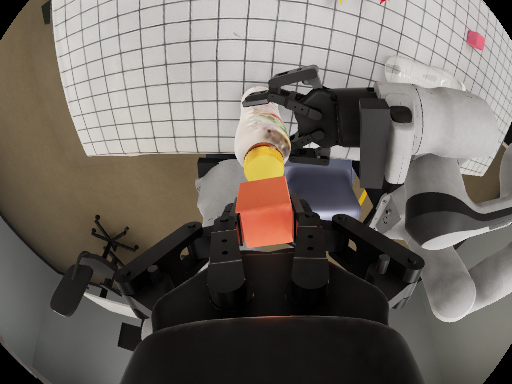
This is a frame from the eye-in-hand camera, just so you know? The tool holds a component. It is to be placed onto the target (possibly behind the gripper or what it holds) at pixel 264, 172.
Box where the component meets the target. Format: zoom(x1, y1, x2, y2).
zoom(180, 110, 330, 260)
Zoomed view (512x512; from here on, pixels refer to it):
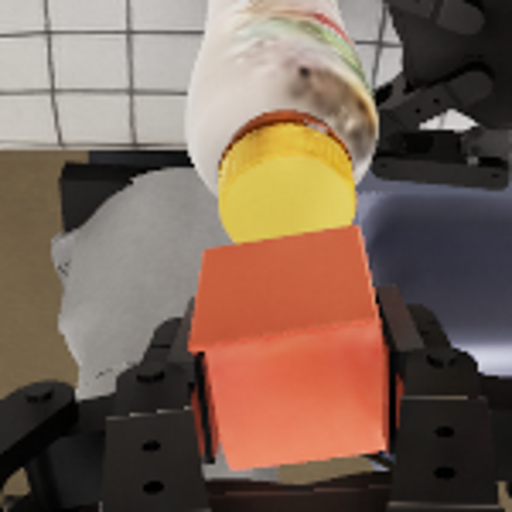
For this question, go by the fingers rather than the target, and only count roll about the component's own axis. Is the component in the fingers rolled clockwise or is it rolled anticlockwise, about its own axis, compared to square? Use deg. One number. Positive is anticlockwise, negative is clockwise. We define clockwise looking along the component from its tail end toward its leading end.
7
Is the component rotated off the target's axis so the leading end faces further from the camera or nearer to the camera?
further
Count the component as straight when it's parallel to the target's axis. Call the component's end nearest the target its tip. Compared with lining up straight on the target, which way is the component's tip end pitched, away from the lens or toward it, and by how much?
Away from the lens, 9°
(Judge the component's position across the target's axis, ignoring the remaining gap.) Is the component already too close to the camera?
Yes
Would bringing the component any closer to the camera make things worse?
Yes
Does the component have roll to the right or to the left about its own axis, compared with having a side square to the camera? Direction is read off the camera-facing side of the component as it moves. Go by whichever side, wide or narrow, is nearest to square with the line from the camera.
left
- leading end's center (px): (293, 298)
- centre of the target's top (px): (287, 212)
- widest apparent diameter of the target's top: 136 px
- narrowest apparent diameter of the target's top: 107 px
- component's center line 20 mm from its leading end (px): (295, 354)
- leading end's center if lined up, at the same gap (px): (294, 309)
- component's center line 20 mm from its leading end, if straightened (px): (297, 365)
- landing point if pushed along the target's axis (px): (287, 202)
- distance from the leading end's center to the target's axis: 4 mm
